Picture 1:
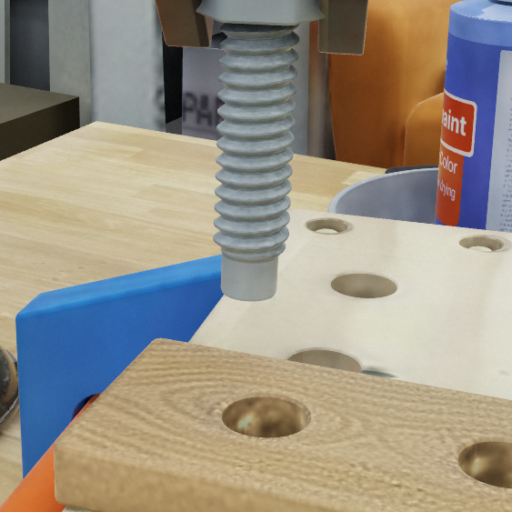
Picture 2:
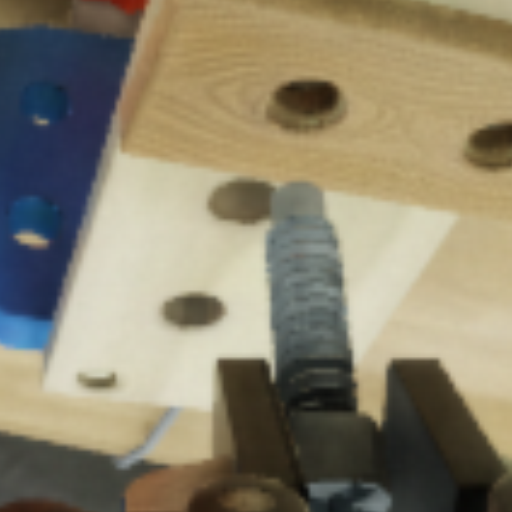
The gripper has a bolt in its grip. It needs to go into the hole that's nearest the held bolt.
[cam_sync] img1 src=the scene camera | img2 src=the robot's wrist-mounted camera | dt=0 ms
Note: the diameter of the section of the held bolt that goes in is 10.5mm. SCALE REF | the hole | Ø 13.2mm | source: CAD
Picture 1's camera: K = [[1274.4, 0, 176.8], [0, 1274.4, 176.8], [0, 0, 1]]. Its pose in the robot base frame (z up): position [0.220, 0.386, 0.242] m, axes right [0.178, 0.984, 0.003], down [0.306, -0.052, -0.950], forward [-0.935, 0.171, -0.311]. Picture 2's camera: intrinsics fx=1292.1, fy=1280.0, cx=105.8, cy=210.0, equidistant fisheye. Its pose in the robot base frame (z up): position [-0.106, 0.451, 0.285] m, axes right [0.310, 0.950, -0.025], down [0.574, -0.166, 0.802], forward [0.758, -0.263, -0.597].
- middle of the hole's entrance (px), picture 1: (264, 414)
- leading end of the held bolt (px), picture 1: (248, 292)
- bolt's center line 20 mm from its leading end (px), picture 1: (254, 164)
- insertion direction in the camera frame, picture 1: [0.00, 0.95, 0.31]
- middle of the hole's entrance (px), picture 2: (306, 108)
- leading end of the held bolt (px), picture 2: (297, 196)
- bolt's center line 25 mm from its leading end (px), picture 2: (311, 334)
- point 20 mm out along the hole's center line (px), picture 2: (315, 206)
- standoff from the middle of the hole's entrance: 19 mm
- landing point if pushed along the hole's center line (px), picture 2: (288, 101)
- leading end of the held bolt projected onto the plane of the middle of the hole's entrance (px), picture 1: (245, 408)
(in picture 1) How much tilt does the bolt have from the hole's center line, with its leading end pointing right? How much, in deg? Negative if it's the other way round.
-1
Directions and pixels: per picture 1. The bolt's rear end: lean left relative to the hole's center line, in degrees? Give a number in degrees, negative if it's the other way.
-1
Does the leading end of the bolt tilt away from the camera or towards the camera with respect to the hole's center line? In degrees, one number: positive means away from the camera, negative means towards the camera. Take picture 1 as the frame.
-1
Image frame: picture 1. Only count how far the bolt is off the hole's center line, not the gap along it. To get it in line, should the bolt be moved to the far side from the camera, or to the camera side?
To the camera side, 2 mm.
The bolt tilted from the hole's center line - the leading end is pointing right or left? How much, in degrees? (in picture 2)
1° left
